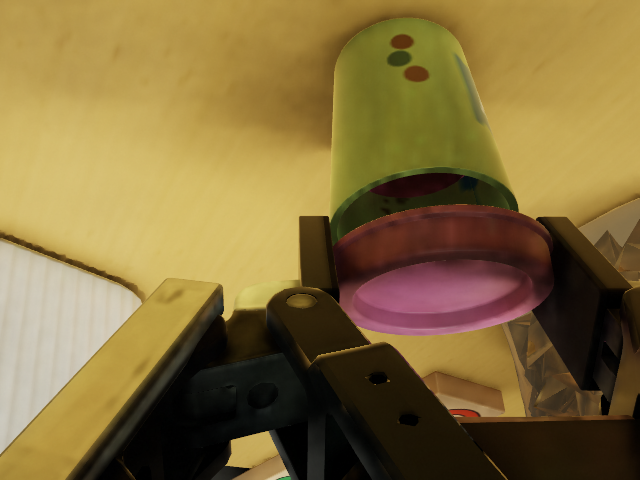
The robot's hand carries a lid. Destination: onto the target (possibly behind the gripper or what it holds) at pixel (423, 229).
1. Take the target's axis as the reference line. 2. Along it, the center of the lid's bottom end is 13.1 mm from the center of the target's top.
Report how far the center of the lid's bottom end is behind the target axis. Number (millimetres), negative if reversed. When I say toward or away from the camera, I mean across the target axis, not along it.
-6
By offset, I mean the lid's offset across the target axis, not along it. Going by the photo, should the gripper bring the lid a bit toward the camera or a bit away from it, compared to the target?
A bit away from the camera, 6 mm.
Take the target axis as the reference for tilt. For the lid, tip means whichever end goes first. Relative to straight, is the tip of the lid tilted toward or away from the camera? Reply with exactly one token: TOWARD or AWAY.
TOWARD
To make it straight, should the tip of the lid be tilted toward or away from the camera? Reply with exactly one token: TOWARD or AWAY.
AWAY
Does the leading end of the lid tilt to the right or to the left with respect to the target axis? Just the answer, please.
right
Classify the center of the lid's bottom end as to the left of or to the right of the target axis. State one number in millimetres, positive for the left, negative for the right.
-2
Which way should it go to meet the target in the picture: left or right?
Left
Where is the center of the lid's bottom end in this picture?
(436, 259)
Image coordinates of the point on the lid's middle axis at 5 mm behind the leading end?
(439, 280)
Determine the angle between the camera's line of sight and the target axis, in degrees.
55
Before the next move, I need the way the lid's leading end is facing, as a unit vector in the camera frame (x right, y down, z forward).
[-0.03, -0.89, 0.46]
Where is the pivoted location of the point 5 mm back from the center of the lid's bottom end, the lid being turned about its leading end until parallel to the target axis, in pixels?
(439, 278)
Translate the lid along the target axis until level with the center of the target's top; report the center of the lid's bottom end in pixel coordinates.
(429, 211)
